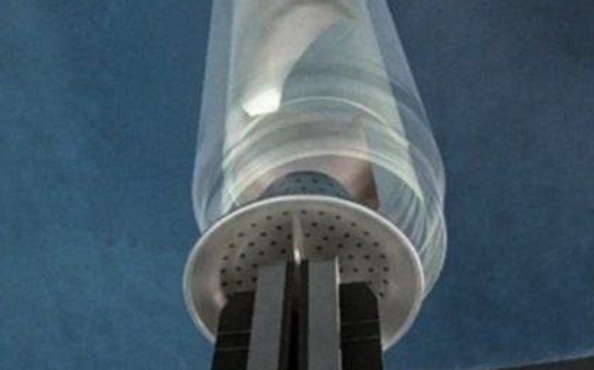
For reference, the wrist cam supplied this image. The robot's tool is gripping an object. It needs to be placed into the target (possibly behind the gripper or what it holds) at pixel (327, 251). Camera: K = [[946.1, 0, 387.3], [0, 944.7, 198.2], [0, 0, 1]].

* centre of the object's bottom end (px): (306, 208)
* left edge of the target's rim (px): (218, 262)
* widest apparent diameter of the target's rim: 217 px
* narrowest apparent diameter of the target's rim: 179 px
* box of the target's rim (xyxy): [217, 155, 433, 336]
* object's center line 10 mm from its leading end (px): (305, 237)
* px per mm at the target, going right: 4.4
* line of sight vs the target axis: 34°
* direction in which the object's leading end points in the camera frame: [-0.06, -0.59, 0.81]
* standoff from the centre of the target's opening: 2.6 mm
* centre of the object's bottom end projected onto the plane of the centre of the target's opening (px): (305, 202)
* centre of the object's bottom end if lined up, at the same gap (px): (327, 257)
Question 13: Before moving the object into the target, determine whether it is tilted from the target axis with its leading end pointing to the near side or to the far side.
near side
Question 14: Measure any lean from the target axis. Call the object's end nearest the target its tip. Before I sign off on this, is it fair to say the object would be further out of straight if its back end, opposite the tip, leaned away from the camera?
Yes
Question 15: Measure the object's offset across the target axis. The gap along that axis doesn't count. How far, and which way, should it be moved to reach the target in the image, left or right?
3.6 mm right
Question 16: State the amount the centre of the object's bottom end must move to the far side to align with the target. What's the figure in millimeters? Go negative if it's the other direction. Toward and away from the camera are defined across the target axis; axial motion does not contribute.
13.3
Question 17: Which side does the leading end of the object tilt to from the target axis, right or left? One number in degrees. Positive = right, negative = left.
4
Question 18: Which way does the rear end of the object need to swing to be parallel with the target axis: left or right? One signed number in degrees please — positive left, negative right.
-4
